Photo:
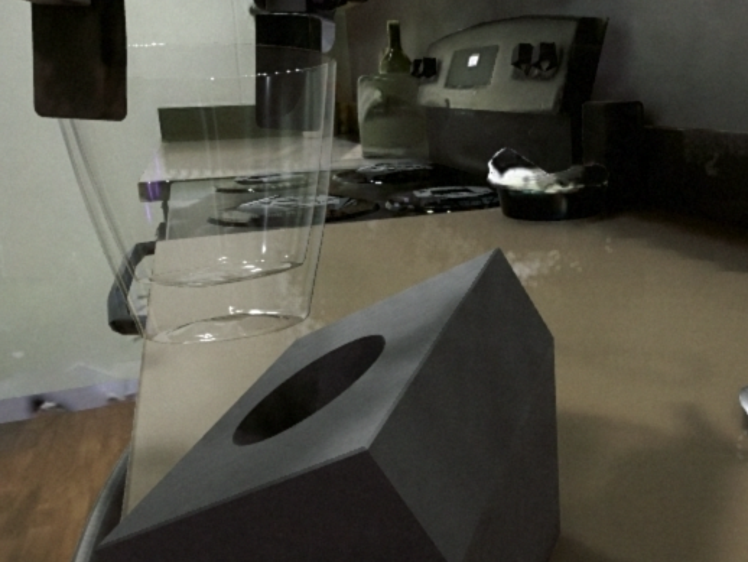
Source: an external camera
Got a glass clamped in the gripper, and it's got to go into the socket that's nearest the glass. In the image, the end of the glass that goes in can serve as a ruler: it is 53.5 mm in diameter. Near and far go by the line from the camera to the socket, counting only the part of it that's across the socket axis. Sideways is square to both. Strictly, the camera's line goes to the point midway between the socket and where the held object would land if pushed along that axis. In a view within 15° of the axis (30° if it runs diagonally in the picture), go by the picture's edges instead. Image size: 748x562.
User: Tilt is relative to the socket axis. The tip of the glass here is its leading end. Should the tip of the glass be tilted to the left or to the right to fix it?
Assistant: The tip should be tilted to the right.

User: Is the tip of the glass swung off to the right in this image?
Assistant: No.

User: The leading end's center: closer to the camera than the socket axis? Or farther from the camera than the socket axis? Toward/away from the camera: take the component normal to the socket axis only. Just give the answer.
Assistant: Closer

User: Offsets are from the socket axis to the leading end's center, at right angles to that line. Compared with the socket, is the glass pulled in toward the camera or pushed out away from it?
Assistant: Pulled in

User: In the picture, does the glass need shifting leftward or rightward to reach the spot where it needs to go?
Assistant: It needs shifting rightward.
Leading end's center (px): (228, 328)
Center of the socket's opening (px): (310, 387)
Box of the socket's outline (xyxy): [232, 334, 385, 445]
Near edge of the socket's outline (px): (325, 405)
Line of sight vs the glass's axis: 79°

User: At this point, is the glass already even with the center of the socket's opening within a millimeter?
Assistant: No
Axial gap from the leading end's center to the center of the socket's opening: 29.5 mm
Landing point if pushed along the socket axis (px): (286, 407)
